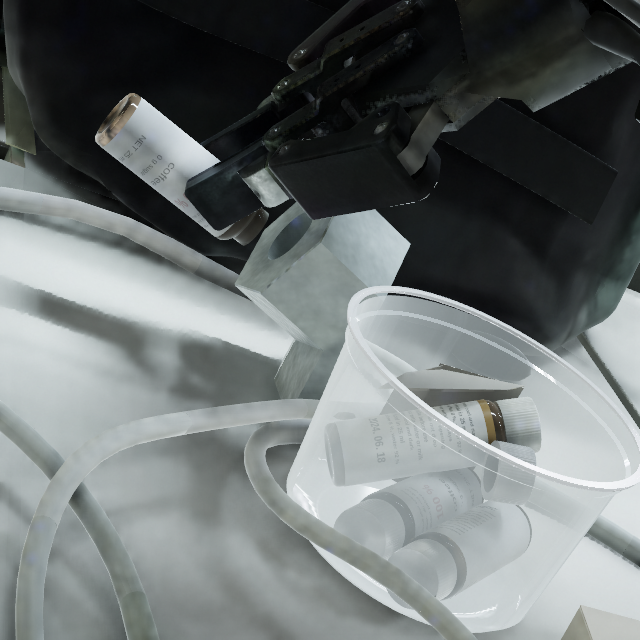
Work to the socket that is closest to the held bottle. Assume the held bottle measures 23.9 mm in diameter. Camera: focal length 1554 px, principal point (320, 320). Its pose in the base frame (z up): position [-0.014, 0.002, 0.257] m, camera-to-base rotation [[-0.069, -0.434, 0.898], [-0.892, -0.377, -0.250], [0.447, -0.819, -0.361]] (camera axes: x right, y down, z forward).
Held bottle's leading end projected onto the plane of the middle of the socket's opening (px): (276, 248)
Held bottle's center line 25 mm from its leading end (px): (205, 189)

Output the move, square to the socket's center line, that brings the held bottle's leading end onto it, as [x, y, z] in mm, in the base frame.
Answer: [0.5, -2.6, 7.2]

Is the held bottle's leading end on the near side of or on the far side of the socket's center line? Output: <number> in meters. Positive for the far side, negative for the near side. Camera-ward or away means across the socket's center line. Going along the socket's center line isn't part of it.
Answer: +0.0014

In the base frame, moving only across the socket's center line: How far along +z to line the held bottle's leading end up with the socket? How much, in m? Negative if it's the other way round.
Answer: +0.0072
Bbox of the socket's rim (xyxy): [267, 211, 313, 259]

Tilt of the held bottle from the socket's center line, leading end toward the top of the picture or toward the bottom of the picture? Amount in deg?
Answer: 4° up

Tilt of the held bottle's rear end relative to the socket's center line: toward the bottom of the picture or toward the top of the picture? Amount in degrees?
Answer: 4° down
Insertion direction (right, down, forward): [0.69, 0.63, 0.36]
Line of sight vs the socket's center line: 72°
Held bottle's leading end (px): (255, 229)

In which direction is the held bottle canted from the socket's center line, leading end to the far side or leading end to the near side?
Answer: Near side
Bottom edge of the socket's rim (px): (268, 258)
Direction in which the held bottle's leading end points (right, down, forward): [0.74, 0.59, 0.33]

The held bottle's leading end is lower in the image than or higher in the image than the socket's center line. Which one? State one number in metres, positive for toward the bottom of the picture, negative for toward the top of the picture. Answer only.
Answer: +0.0075

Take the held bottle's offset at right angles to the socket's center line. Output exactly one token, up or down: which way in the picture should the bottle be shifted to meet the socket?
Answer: up

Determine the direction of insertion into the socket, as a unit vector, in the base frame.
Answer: [0.00, -0.94, -0.34]

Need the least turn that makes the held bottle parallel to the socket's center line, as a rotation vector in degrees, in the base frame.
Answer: [4, 0, 1]
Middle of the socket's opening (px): (290, 235)
